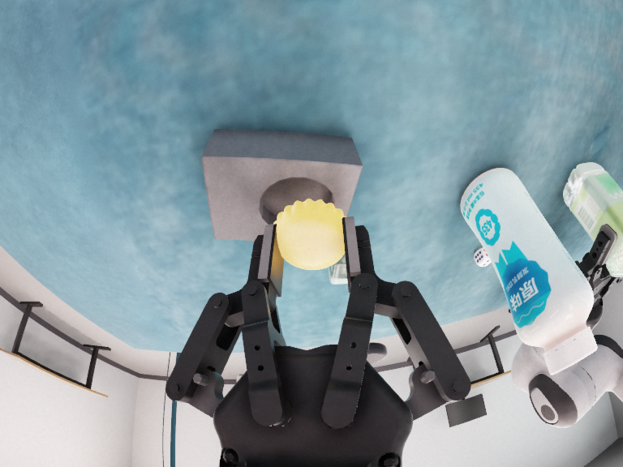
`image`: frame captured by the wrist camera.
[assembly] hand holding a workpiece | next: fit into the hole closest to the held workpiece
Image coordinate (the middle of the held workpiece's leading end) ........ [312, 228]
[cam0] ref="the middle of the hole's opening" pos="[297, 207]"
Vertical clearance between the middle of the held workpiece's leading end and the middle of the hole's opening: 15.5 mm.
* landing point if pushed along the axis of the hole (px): [310, 210]
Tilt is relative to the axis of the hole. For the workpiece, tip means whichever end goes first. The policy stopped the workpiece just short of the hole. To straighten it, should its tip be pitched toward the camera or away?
Its tip should be pitched toward the camera.
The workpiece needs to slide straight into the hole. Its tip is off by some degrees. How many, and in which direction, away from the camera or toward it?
9.2 degrees, away from the camera.
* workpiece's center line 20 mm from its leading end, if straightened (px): [314, 254]
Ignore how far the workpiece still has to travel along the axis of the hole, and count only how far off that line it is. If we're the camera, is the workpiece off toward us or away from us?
away from us
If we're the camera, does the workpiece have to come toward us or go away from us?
toward us
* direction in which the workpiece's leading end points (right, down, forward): [0.03, -0.63, 0.77]
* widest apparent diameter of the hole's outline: 76 px
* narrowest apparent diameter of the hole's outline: 56 px
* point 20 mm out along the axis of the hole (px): [298, 231]
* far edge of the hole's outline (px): [299, 233]
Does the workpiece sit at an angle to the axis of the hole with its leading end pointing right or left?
right
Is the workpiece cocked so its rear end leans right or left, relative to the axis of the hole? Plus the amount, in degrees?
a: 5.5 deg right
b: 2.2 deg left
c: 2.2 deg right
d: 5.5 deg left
d
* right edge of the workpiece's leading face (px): [349, 227]
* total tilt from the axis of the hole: 10.7 deg
